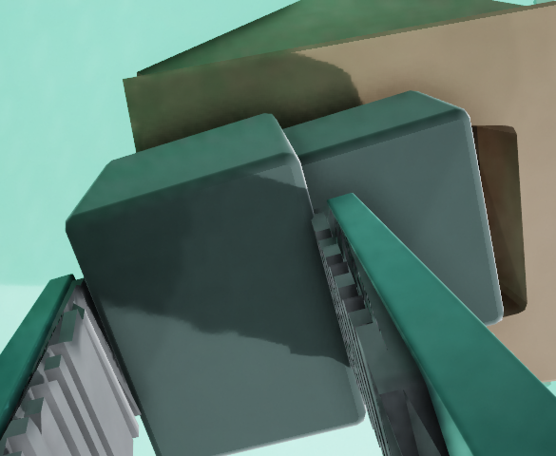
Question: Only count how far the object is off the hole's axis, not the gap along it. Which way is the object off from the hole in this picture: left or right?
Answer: left
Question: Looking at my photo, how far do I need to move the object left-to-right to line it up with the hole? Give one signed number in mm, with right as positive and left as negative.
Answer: +17 mm
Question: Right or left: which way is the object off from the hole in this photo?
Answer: It's off to the left.
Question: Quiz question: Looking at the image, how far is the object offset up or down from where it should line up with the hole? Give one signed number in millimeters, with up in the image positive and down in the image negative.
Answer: +5 mm
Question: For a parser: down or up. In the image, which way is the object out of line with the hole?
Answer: up
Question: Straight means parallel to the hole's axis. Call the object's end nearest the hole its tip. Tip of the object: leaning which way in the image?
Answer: Left
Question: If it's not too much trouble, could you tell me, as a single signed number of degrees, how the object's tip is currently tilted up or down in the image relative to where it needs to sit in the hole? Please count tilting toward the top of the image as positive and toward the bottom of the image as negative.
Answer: +6°
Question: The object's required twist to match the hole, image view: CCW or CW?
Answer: CW
